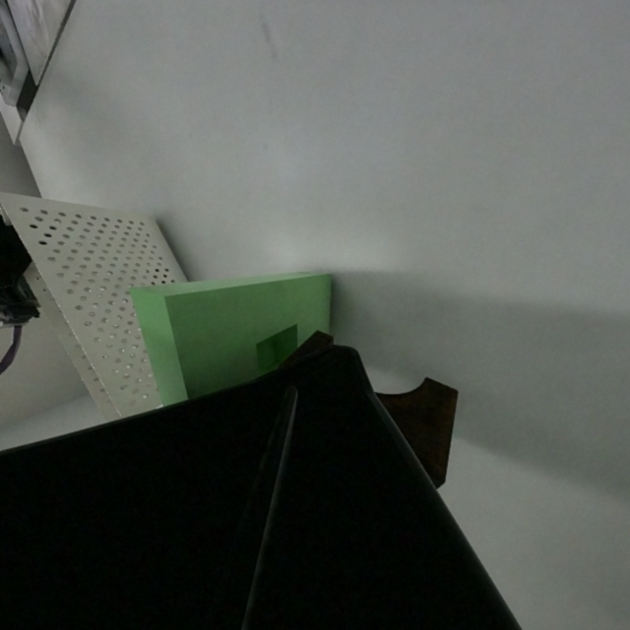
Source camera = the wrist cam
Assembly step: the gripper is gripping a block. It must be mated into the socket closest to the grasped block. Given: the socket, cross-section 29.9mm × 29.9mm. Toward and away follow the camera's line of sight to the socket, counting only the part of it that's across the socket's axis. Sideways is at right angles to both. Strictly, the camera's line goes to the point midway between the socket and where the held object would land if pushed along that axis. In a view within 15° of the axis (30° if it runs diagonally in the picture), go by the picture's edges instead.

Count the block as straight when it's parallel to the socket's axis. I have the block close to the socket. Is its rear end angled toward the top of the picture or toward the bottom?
Bottom
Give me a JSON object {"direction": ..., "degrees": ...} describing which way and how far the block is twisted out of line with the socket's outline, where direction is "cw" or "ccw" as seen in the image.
{"direction": "ccw", "degrees": 18}
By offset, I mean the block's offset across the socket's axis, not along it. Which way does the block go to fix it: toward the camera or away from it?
Toward the camera, 3.7 mm.
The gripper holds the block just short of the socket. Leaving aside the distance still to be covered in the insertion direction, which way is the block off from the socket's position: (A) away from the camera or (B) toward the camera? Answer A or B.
A
